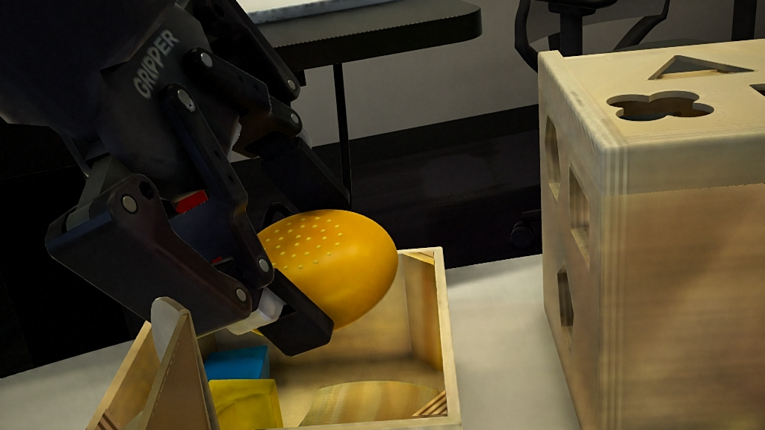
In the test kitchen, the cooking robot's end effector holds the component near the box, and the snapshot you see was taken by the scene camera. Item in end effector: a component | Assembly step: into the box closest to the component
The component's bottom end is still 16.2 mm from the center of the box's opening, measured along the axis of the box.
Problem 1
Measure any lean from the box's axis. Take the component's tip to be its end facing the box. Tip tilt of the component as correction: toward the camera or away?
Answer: As correction, the tip should be tilted 10° toward the camera.

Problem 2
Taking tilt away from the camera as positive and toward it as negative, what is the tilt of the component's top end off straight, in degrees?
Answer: -10°

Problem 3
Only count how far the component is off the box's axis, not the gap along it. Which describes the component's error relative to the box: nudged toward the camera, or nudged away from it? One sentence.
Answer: It's nudged away from the camera.

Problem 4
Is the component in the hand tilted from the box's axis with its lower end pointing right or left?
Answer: right

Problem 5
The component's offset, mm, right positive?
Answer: 13.5 mm

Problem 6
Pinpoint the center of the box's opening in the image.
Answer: [289, 330]

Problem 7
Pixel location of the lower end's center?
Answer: [314, 280]

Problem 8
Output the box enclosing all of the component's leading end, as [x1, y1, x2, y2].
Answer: [233, 228, 397, 341]

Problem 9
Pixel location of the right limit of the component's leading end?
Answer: [396, 257]

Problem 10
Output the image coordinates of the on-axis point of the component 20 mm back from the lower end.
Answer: [302, 243]

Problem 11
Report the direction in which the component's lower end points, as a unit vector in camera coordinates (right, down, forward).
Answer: [0.20, 0.80, 0.57]

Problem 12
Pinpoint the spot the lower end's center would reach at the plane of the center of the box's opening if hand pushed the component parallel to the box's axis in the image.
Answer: [320, 314]

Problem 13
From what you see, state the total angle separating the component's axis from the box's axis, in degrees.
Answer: 13 deg
